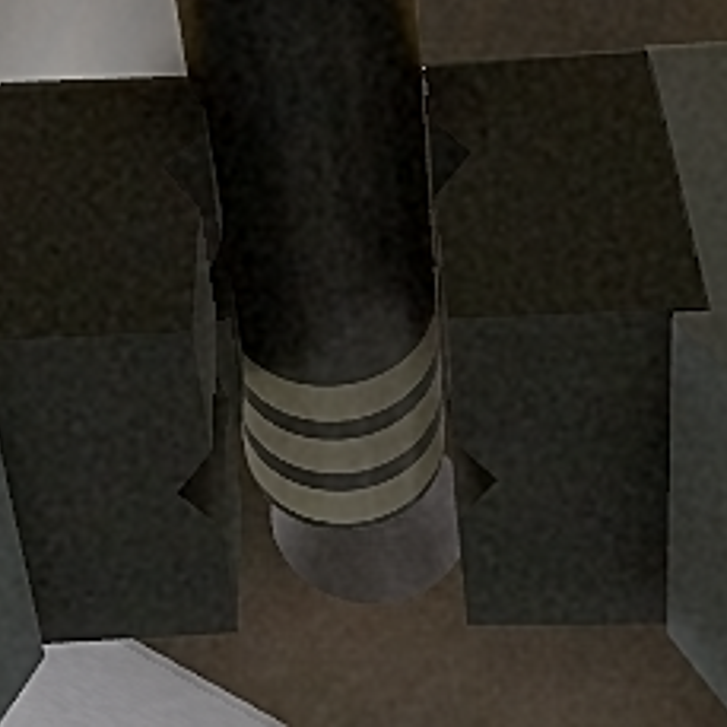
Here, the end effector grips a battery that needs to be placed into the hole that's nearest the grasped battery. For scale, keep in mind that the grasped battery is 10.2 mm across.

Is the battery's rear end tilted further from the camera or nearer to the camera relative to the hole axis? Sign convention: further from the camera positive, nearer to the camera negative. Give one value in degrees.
0
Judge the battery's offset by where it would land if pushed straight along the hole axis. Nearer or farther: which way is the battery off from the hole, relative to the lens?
Nearer
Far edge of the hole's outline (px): [364, 424]
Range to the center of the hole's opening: 12.2 cm
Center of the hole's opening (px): [370, 510]
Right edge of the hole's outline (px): [470, 505]
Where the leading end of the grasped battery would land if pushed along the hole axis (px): [354, 557]
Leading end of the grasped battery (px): [346, 456]
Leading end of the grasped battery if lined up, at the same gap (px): [364, 409]
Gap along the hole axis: 9 mm
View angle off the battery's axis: 35 degrees
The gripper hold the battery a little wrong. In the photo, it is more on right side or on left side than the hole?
Left side
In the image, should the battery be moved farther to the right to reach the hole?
Yes
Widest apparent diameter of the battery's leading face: 198 px
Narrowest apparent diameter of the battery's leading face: 173 px
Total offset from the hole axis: 3 mm
